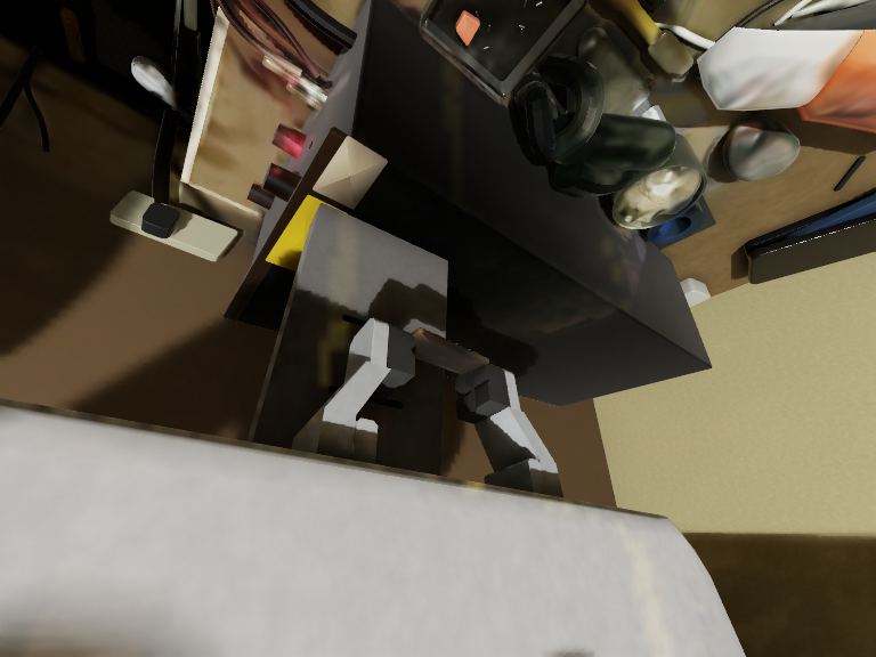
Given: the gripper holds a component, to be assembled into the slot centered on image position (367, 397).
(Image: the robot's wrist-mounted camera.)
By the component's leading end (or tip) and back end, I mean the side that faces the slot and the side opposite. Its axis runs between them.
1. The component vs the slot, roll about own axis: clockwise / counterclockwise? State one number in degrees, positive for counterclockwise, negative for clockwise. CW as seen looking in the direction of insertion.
-2

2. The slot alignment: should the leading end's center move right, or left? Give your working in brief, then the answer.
Leading end at [428, 361], slot at [367, 397]
Gap along the axis ≈ 30.4 mm
Pushed straight in, it lands at [391, 385]
Its miss has a component of 23.1 px right
Scale that way ≈ 2.26 px/mm
Offset = 23.1 / 2.26 = 10.2 mm
Final answer: left

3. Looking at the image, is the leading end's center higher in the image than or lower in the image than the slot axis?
higher
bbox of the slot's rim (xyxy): [327, 385, 402, 409]
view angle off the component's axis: 42°
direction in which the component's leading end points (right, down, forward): [-0.60, 0.39, 0.69]
